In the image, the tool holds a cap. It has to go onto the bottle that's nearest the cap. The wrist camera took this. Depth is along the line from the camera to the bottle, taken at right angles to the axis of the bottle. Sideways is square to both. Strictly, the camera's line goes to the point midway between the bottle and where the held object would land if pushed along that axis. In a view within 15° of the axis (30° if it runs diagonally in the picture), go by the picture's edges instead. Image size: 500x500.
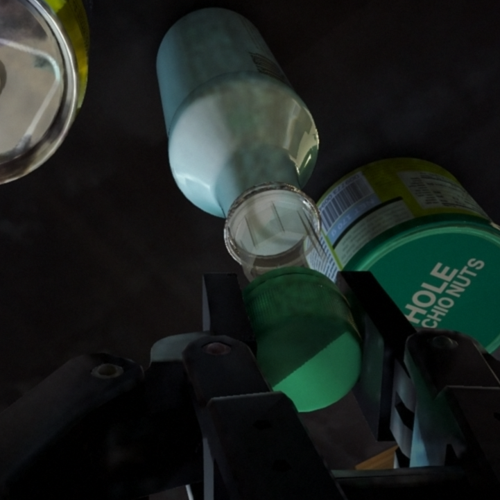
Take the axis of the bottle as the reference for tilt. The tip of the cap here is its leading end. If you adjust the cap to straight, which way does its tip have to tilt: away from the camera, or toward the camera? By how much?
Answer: Toward the camera, 6 degrees
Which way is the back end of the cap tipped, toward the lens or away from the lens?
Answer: Toward the lens
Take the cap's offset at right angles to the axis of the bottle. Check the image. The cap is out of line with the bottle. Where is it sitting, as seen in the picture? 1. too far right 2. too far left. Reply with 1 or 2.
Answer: 2
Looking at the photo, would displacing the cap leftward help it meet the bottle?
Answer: No
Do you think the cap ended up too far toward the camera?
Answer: Yes
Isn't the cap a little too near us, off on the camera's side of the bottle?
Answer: Yes
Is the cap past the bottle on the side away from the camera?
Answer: No
